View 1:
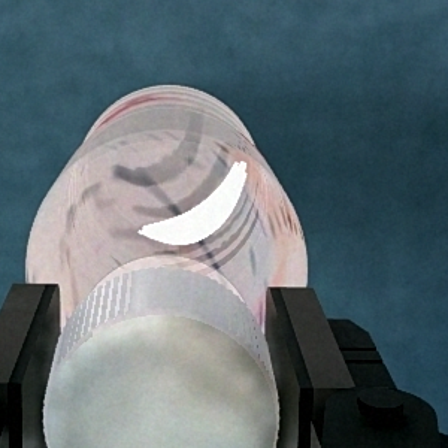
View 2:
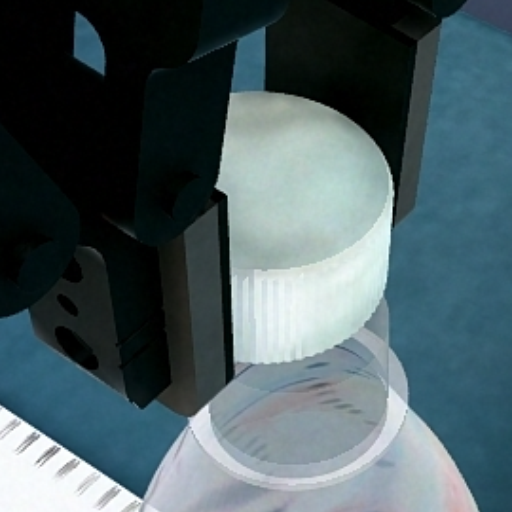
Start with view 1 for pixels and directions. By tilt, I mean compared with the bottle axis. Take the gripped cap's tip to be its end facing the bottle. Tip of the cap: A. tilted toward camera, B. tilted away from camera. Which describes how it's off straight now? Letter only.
A

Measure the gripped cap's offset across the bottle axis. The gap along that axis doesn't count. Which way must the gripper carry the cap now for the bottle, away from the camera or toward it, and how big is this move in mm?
Away from the camera, 5 mm.
